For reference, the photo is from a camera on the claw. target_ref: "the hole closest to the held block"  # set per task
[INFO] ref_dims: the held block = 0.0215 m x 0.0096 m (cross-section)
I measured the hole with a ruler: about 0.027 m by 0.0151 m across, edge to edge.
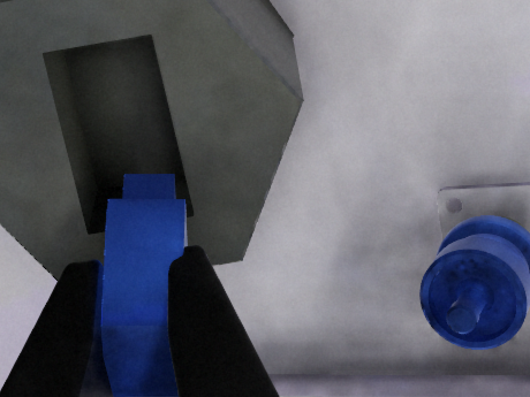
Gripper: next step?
Swing the held block's tail end 6° to the near side, pivoting on its leading end. Roll it 10° counterclockwise, as seen from its tail end. Shift the held block 6.4 mm left and 9.6 mm to the near side. Then slide it straight in.
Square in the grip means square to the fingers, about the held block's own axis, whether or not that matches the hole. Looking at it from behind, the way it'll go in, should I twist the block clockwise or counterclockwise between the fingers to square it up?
counterclockwise
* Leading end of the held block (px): (152, 235)
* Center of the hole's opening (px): (119, 135)
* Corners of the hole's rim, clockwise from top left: (41, 53), (152, 31), (194, 216), (87, 234)
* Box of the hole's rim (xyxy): [41, 31, 194, 234]
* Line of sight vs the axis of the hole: 22°
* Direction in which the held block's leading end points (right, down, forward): [0.04, -0.40, 0.92]
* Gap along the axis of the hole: 8.8 mm
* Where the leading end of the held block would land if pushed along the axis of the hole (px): (156, 207)
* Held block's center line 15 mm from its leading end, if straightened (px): (146, 291)
